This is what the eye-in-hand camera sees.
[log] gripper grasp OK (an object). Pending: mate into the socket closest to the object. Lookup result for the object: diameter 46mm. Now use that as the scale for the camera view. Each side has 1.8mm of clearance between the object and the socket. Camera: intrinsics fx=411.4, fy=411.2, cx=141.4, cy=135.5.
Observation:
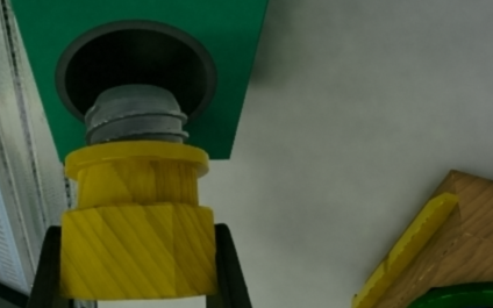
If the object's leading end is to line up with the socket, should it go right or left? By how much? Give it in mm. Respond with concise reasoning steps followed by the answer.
Leading end at (135, 99), socket at (136, 87)
Gap along the axis ≈ 5.9 mm
Pushed straight in, it lands at (135, 87)
Its miss has a component of 0.3 px left
Scale that way ≈ 2.86 px/mm
Offset = 0.3 / 2.86 = 0.1 mm
Answer: right, 0.1 mm
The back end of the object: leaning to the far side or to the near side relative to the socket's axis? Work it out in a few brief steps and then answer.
If it were straight, the object would be seen about 46° from end-on
It's seen about 68° from end-on
Its back end leans 68 - 46 = 22° to the far side, so its leading end points to the near side
Answer: far side
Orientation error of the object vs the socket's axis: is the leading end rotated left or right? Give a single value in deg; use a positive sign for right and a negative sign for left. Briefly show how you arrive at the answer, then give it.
Leading end at (135, 99)
50 mm back along its center line: (138, 251)
If it were straight, that would be at (134, 236)
The difference has a component of 4.7 px right
At about 3.51 px/mm, that's 4.7 / 3.51 = 1.3 mm
Its back end leans asin(1.3 / 50) = 1° that way, so its leading end points left
Answer: -1
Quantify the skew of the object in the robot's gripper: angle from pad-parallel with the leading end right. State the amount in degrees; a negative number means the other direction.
0
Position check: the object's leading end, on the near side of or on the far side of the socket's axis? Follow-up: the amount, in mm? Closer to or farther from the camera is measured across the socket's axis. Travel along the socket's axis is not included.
0.0 mm
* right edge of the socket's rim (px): (206, 88)
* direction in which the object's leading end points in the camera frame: [-0.02, -0.95, 0.30]
